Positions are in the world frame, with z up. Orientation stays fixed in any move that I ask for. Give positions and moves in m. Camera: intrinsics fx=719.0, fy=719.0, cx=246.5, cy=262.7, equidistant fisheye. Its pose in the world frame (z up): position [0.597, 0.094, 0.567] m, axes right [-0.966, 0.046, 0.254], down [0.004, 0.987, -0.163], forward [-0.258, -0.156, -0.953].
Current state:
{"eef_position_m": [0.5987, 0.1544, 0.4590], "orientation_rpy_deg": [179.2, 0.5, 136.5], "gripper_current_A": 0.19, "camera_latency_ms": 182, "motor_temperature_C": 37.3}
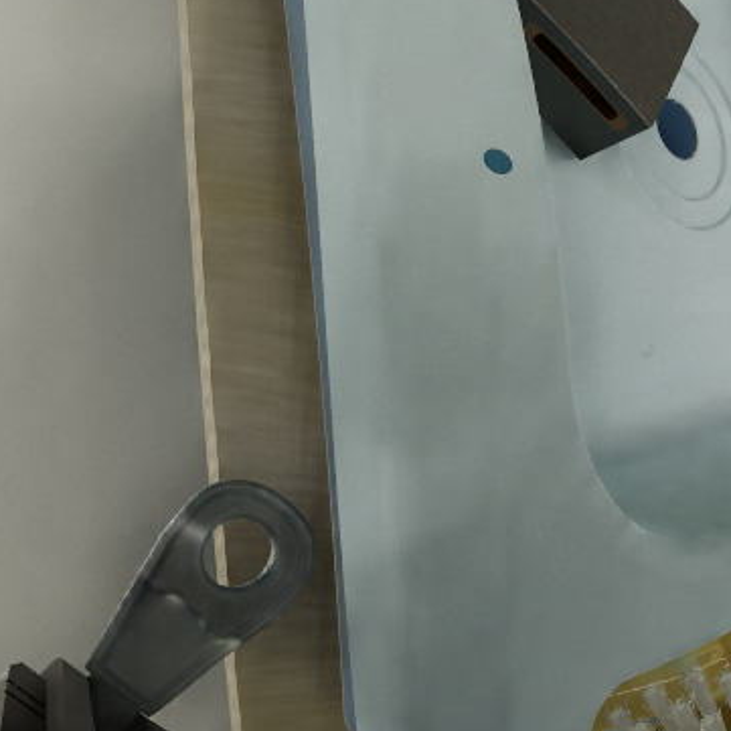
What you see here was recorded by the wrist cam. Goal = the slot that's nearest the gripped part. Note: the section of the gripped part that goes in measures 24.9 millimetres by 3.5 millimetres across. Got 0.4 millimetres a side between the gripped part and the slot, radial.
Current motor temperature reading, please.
37.3 C
